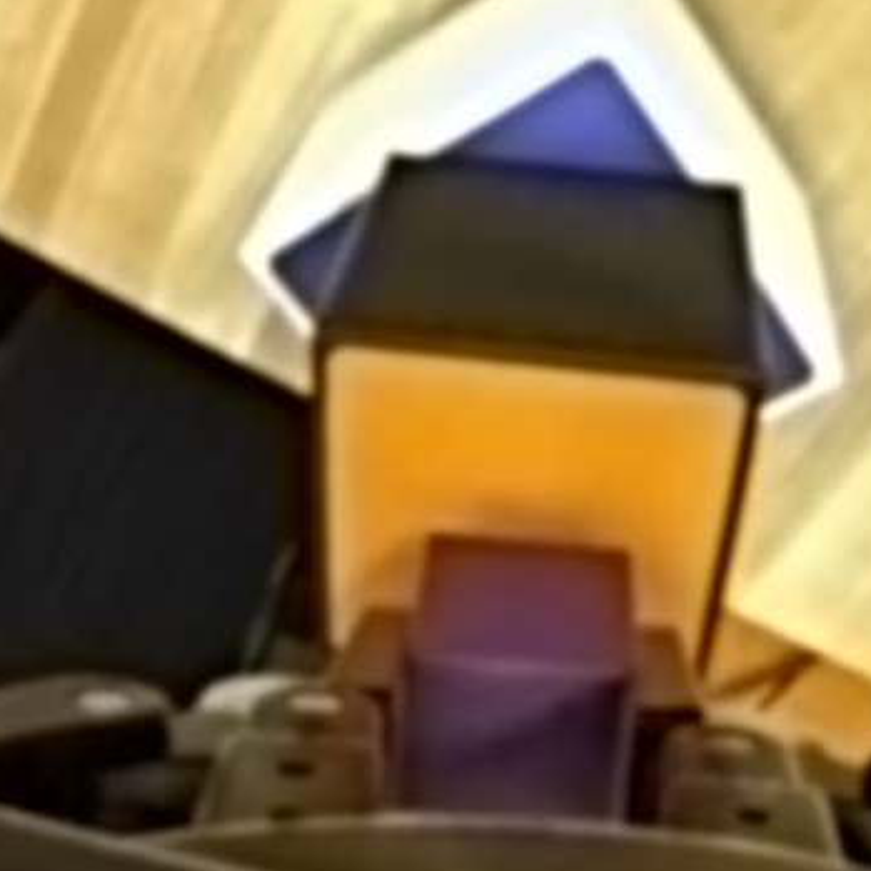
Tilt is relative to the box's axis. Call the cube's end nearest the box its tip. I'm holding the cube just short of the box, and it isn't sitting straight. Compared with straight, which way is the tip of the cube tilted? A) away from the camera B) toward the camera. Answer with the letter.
A
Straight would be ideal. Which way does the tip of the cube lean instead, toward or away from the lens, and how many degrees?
Away from the lens, 6°
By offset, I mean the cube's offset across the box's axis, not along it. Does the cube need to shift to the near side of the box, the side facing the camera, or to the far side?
near
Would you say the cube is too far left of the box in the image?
No
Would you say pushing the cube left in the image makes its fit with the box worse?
No
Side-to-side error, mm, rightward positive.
1.1 mm
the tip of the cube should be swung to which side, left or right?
right
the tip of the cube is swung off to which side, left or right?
left
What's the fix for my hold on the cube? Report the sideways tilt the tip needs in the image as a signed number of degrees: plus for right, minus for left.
3°
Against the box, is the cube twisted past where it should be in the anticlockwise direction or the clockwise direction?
clockwise
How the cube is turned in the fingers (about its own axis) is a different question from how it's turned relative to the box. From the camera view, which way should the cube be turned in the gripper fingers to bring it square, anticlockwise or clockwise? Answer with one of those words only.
anticlockwise
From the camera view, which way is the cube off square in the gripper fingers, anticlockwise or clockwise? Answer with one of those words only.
clockwise
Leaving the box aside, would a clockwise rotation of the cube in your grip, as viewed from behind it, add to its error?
Yes
